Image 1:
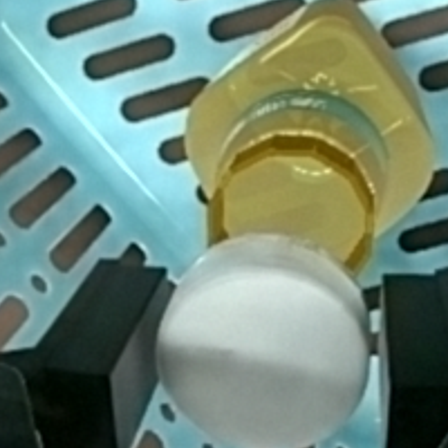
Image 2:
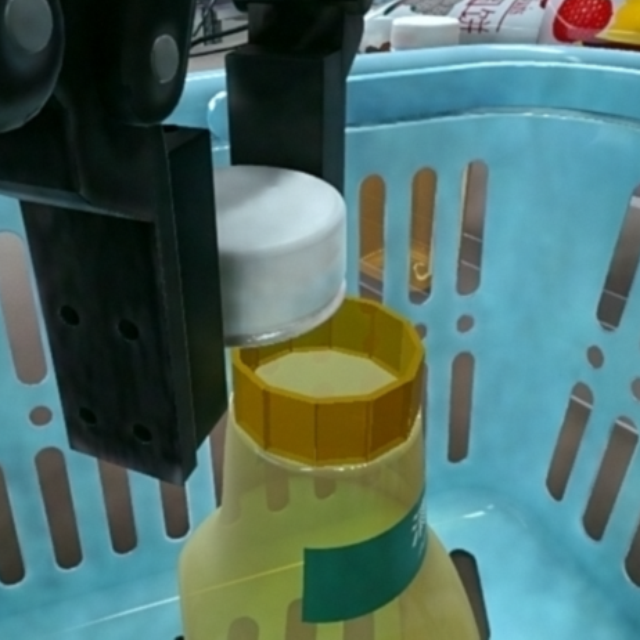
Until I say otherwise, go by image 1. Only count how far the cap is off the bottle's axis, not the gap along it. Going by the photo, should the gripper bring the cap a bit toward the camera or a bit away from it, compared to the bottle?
A bit toward the camera, 18.3 mm.

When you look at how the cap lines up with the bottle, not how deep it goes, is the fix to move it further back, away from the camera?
No
